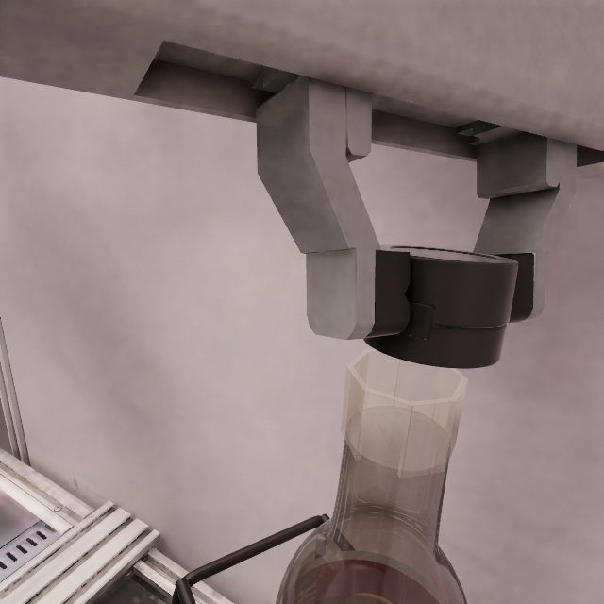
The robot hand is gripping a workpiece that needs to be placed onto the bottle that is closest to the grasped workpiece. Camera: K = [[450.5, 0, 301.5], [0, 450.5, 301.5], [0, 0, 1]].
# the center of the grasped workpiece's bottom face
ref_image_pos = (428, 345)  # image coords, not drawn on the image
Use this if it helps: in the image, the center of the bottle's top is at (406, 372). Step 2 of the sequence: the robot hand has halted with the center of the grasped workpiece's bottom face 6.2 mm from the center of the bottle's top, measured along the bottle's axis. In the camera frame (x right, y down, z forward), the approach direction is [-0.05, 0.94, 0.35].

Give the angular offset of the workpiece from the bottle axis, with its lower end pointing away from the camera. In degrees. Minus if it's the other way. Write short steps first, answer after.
If it were straight, the workpiece would be seen about 66° from end-on
It's seen about 74° from end-on
Its back end leans 74 - 66 = 8° away from the camera, so its lower end points towards the camera
=> -8
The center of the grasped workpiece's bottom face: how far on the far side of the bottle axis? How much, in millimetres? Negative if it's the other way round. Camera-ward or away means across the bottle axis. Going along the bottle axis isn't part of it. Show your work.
Lower end at (428, 345), bottle at (406, 372)
Gap along the axis ≈ 6.2 mm
Pushed straight on, it lands at (425, 367)
Its miss has a component of 8.4 px away from the camera
Scale that way ≈ 1.85 px/mm
Offset = 8.4 / 1.85 = 4.5 mm
=> 4.5
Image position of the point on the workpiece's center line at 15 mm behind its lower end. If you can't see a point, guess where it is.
(437, 286)
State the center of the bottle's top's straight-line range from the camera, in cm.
11.5 cm
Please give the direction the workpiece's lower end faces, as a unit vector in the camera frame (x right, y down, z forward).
[-0.08, 0.97, 0.21]
